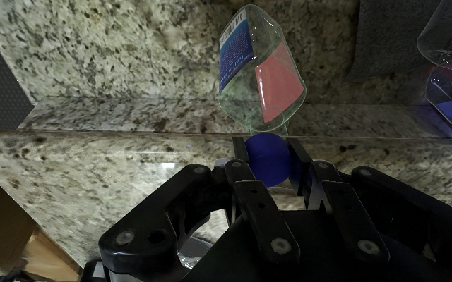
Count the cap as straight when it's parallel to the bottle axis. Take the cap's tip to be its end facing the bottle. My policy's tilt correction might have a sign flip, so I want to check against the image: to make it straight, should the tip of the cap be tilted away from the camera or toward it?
The tip should be tilted toward the camera.

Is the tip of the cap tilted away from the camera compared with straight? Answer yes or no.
yes

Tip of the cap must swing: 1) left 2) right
2

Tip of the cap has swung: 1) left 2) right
1

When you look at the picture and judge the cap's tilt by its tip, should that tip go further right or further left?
The tip should go further right.

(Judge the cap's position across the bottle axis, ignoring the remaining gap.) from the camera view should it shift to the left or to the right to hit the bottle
to the right

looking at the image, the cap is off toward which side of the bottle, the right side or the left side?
the left side

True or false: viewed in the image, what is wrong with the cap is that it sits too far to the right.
False
